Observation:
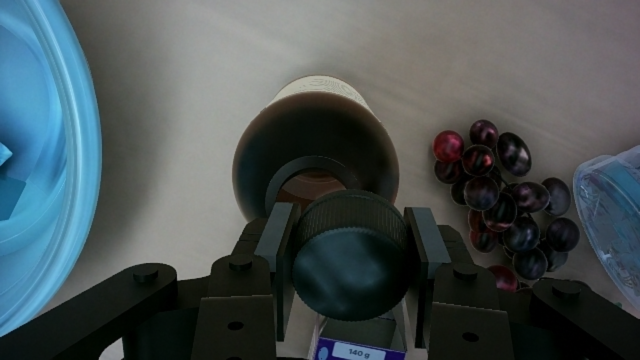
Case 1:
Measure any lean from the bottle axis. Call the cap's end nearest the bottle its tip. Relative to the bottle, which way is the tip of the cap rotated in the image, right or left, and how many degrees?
Right, 3.8 degrees
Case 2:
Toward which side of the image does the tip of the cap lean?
Right
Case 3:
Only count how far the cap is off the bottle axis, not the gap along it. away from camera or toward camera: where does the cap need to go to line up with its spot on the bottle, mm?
toward camera, 0.7 mm
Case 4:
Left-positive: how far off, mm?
-10.8 mm
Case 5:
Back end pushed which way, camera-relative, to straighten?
Toward the camera.
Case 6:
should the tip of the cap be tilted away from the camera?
yes
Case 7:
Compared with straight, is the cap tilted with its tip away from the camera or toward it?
It's tilted with its tip toward the camera.
